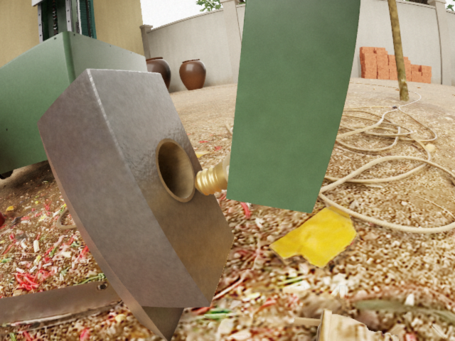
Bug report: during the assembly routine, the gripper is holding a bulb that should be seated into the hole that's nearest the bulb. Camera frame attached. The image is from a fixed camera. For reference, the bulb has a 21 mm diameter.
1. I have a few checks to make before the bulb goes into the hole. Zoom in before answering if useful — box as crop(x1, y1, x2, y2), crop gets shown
crop(130, 90, 310, 270)
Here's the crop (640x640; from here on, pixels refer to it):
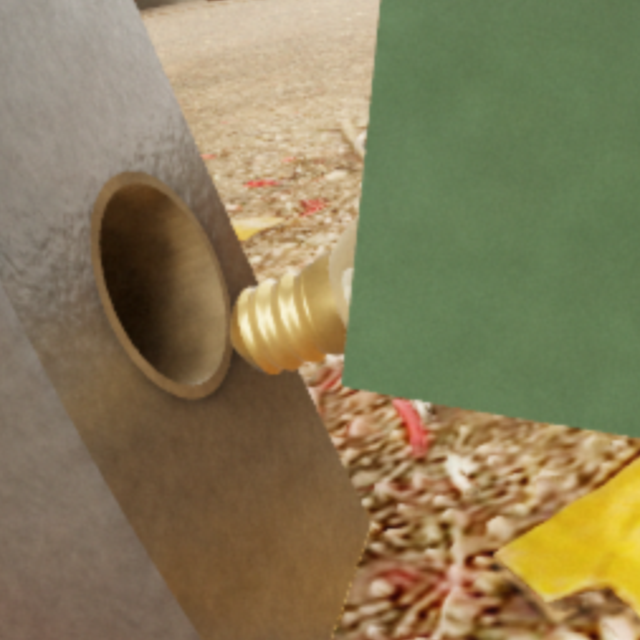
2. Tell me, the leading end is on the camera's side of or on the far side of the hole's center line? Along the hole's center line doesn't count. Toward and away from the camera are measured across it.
Far side
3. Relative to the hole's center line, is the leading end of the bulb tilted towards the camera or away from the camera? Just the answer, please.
Away
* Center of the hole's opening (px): [168, 282]
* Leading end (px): [238, 339]
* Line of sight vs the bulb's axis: 61 degrees
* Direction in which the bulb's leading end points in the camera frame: [-0.88, 0.31, 0.35]
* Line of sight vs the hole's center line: 59 degrees
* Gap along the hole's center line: 4.8 mm
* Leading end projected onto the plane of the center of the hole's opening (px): [200, 351]
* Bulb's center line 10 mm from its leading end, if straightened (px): [326, 310]
